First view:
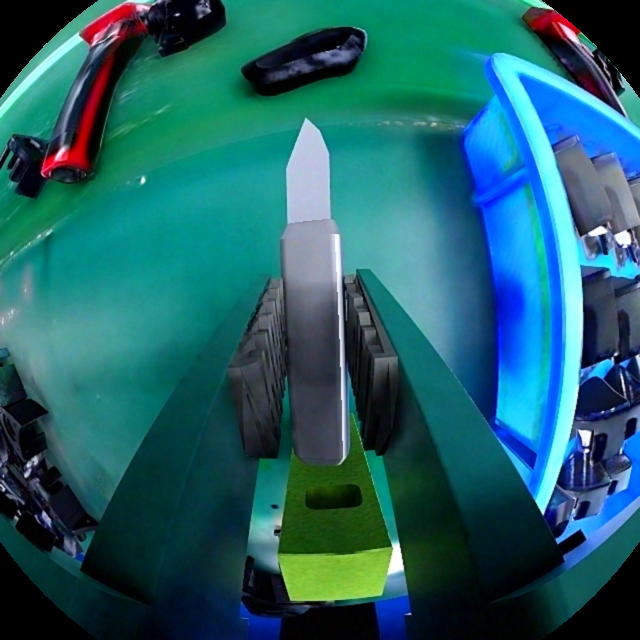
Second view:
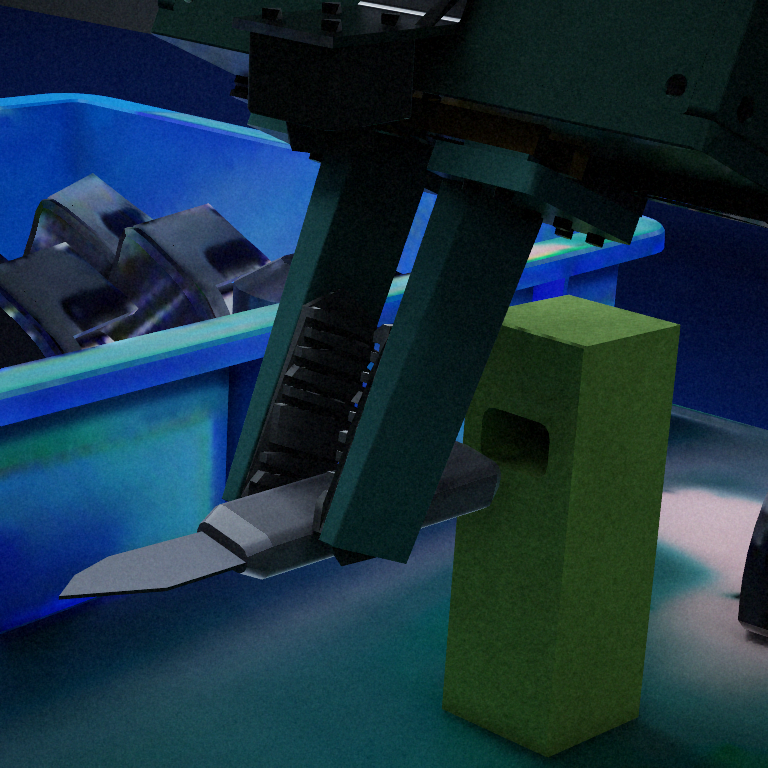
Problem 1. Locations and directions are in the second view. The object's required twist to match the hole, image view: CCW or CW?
CCW

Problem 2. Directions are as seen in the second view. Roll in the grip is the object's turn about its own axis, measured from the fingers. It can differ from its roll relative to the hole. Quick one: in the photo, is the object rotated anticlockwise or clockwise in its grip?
It's rotated clockwise in its grip.

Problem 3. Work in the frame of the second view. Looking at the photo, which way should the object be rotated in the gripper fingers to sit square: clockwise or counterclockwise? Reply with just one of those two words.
counterclockwise

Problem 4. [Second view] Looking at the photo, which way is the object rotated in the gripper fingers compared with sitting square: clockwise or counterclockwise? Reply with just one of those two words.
clockwise

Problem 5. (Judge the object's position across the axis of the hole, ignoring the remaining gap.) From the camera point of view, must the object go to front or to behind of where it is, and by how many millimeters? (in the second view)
To behind, 1.9 mm

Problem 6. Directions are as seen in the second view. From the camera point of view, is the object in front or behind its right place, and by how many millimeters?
In front, 1.9 mm

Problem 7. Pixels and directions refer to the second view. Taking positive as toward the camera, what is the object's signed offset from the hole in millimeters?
+1.9 mm

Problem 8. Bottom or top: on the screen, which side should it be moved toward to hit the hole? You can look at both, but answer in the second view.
top

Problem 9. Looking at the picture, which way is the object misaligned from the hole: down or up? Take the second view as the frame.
Down
